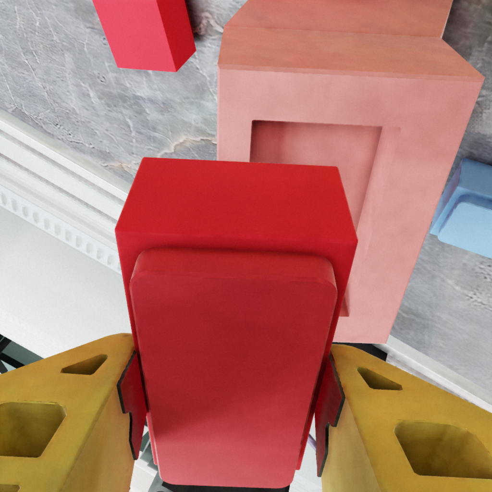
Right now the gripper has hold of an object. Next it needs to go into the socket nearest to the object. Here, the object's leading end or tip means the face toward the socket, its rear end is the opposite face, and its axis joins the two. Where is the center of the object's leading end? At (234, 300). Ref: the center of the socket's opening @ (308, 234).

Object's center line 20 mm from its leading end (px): (230, 385)
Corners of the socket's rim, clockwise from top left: (251, 119), (401, 127), (349, 316), (240, 312)
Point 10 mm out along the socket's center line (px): (311, 256)
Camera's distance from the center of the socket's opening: 13.7 cm
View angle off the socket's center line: 38°
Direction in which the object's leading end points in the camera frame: [0.02, -0.63, 0.77]

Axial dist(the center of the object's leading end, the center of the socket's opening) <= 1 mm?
No
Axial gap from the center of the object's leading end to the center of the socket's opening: 41.7 mm
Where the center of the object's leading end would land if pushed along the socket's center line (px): (239, 189)
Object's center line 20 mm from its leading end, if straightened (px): (231, 385)

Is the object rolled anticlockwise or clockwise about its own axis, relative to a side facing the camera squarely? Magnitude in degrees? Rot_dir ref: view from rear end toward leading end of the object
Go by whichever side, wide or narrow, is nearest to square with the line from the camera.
0°

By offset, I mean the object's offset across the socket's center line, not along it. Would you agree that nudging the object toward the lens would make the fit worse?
Yes

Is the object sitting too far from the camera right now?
No
